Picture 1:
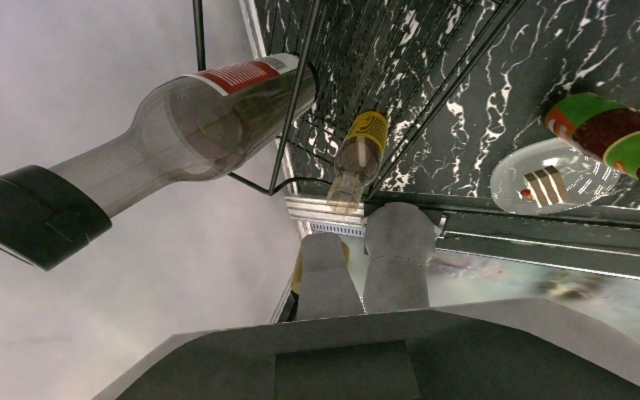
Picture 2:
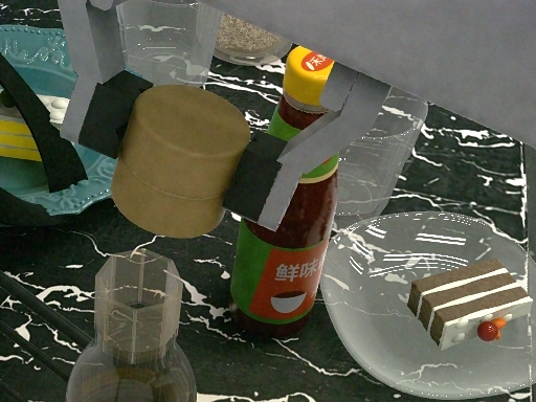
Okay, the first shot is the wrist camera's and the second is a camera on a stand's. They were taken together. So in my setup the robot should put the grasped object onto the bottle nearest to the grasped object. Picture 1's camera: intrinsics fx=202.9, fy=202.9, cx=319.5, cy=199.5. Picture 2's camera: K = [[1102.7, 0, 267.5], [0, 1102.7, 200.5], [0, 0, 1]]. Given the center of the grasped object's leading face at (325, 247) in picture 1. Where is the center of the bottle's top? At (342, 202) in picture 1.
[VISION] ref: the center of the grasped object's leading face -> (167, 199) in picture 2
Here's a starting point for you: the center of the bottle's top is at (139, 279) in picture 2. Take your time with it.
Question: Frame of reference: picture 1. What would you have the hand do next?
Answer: Tilt the grasped object's rear end 10° left and 6° towards the camera, pivoting on its leading end. Shift the grasped object 7 mm towards the camera. Then guide it straight on.
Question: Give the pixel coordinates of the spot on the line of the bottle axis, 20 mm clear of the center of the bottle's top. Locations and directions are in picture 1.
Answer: (334, 222)
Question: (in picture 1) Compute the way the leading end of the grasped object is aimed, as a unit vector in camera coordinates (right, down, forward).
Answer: [0.17, -0.74, 0.65]
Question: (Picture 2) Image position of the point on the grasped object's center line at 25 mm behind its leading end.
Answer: (192, 121)
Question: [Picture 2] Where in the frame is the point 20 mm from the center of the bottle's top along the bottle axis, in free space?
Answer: (142, 229)
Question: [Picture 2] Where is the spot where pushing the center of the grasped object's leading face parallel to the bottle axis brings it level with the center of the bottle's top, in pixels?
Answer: (159, 290)
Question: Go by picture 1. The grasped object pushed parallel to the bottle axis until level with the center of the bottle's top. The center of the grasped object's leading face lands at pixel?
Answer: (339, 209)
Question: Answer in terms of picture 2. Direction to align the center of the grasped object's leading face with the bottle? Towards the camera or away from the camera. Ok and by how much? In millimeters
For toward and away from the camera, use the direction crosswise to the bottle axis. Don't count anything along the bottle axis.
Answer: Away, 4 mm
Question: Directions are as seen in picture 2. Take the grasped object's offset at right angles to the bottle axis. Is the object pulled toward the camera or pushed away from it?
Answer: pulled
